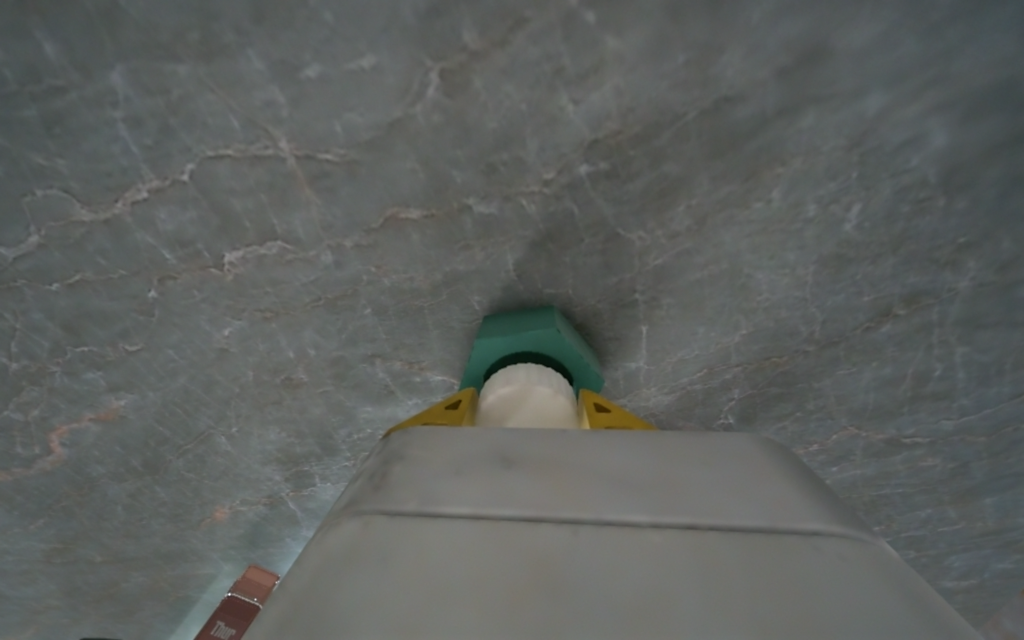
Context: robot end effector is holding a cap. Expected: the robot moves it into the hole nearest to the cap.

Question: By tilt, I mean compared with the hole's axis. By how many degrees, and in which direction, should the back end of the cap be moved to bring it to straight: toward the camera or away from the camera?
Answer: 3.1°, away from the camera
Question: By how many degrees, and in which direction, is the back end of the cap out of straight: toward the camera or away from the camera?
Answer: 3.1°, toward the camera
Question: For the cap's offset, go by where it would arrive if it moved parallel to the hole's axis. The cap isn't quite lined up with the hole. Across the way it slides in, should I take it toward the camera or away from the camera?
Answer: toward
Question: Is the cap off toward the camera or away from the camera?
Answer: away from the camera
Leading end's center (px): (527, 406)
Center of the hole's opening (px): (527, 392)
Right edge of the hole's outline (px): (575, 395)
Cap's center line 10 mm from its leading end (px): (527, 421)
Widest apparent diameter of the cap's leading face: 97 px
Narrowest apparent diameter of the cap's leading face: 81 px
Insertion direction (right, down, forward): [0.07, -0.41, 0.91]
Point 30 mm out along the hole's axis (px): (525, 443)
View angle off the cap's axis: 36.2 deg
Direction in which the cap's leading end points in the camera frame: [0.05, -0.36, 0.93]
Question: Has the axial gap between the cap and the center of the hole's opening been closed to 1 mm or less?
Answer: No
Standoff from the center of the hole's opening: 6.8 mm
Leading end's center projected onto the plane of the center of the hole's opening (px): (527, 396)
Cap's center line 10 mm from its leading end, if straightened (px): (526, 422)
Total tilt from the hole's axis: 3.2 deg
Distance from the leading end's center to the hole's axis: 1.9 mm
